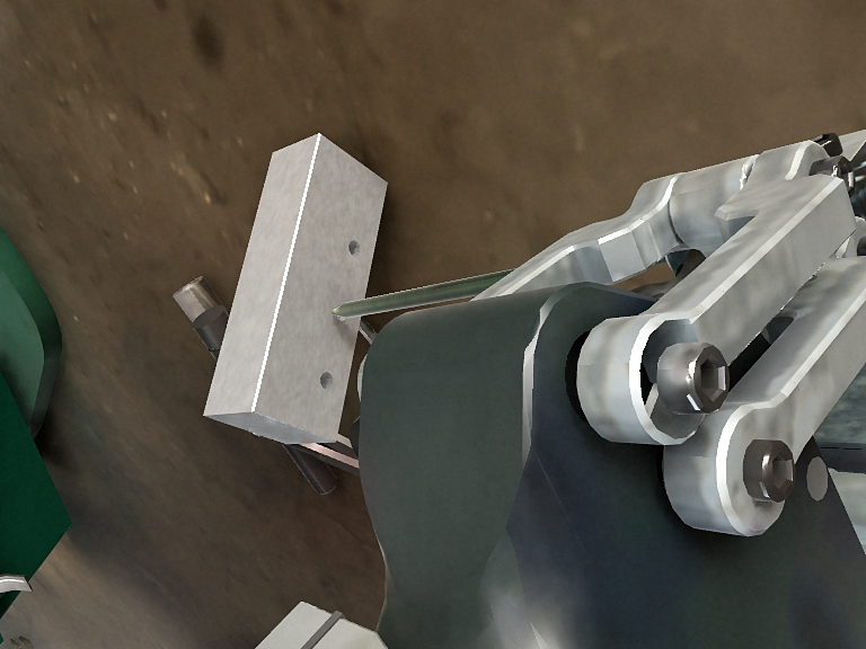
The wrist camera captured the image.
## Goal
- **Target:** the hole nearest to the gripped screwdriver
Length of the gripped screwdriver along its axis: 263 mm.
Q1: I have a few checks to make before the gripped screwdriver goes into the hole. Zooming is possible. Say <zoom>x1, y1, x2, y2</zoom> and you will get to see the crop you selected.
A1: <zoom>290, 250, 410, 370</zoom>
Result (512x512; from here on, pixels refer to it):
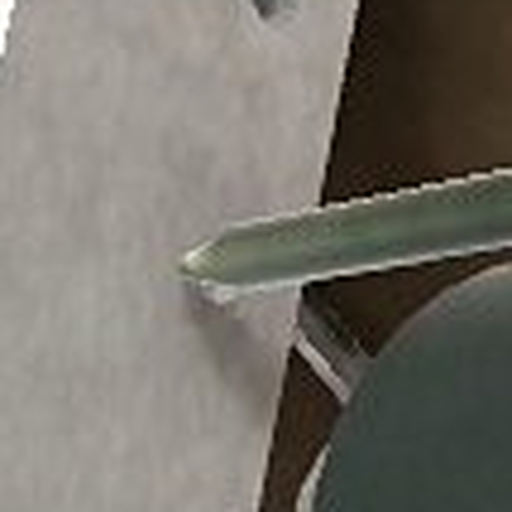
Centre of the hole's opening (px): (218, 267)
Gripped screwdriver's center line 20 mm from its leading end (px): (316, 244)
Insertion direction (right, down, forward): [-0.76, 0.12, 0.64]
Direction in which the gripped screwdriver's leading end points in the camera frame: [-0.65, 0.09, 0.76]
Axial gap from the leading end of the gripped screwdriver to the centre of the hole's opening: 2.8 mm
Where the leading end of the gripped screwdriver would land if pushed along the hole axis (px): (166, 272)

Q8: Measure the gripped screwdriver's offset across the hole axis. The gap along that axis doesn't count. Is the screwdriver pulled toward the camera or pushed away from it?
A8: pulled

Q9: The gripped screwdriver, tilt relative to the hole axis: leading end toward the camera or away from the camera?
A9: Away
